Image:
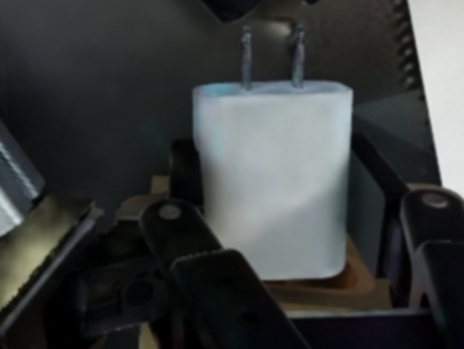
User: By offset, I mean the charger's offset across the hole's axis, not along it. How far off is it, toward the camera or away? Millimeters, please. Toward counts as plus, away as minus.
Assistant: +10.5 mm
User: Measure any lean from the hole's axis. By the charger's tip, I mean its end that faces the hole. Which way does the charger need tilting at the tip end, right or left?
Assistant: Left
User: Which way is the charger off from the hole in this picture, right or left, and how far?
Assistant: Left, 4.8 mm
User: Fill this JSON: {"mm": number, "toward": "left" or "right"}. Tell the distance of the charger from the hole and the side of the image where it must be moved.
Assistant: {"mm": 4.8, "toward": "right"}
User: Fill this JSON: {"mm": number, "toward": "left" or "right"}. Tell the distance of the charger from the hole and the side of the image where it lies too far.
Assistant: {"mm": 4.8, "toward": "left"}
